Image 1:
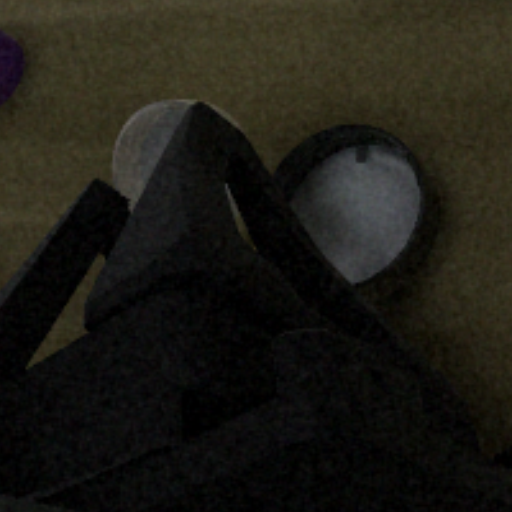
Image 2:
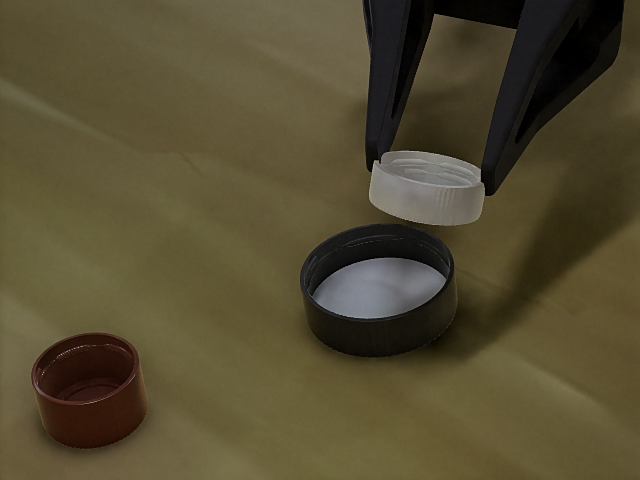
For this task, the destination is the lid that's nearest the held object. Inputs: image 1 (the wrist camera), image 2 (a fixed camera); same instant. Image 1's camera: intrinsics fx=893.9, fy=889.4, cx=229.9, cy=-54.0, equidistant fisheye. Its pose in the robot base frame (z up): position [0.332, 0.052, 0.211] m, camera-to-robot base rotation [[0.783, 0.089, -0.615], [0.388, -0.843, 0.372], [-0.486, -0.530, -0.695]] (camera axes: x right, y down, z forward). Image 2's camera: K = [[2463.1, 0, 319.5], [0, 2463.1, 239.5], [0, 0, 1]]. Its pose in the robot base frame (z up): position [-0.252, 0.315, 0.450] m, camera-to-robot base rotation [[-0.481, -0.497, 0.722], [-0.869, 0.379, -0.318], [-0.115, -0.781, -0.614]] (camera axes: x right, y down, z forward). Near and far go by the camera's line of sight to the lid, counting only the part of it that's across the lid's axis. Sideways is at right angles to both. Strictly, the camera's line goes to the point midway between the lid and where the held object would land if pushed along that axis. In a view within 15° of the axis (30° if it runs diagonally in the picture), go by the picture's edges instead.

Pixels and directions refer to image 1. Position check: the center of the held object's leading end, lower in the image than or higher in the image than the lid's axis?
lower
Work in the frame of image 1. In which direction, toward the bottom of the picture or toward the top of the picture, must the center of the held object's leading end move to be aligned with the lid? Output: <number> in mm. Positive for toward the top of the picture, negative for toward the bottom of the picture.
12
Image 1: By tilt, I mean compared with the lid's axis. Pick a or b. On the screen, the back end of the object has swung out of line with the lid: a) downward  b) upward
a
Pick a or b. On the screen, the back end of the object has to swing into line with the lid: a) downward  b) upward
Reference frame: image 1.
b
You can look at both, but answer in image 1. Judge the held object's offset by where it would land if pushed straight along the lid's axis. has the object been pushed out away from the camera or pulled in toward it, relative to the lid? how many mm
pushed out away from the camera, 18 mm
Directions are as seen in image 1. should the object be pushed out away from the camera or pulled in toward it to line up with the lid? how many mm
pulled in toward the camera, 18 mm
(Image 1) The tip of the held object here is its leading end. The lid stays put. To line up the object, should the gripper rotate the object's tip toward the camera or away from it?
Rotate the tip 16° toward the camera.
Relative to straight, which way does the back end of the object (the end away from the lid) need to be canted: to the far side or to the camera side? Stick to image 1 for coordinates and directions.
Far side
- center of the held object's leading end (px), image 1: (195, 166)
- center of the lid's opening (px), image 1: (339, 205)
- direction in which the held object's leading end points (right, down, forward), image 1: [0.46, 0.14, 0.88]
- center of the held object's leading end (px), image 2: (424, 207)
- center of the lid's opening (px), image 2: (376, 270)
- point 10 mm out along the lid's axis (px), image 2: (373, 242)
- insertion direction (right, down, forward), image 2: [0.12, 0.78, 0.61]
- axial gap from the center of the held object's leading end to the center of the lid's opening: 32 mm
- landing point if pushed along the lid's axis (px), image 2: (434, 299)
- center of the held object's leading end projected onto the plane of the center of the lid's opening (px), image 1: (260, 209)
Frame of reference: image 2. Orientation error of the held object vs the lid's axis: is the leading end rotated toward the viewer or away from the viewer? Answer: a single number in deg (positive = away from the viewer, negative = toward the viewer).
-19
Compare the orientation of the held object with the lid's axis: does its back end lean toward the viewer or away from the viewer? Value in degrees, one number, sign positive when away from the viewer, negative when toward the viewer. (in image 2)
19
